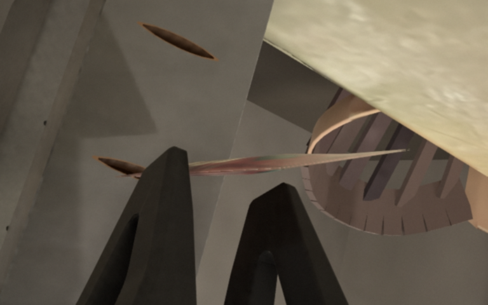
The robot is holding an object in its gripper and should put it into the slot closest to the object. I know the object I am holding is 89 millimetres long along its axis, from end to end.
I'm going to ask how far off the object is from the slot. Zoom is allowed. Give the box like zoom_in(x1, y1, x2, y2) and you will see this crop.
zoom_in(30, 15, 320, 305)
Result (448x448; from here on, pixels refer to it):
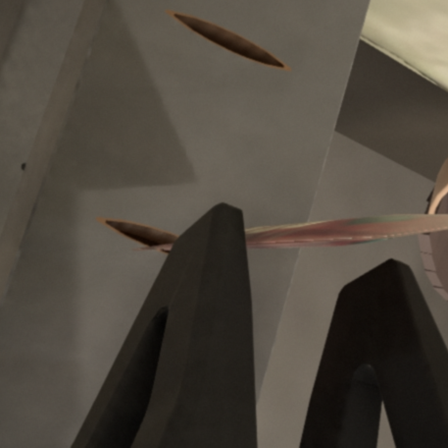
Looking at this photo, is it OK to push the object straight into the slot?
Yes. It's lined up and straight, so slide it straight in.
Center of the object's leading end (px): (187, 241)
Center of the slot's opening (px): (167, 242)
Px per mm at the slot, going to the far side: 4.8
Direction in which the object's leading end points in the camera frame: [-0.50, 0.05, 0.87]
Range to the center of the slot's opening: 17.8 cm
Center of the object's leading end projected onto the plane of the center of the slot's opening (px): (168, 243)
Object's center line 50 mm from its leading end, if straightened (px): (316, 229)
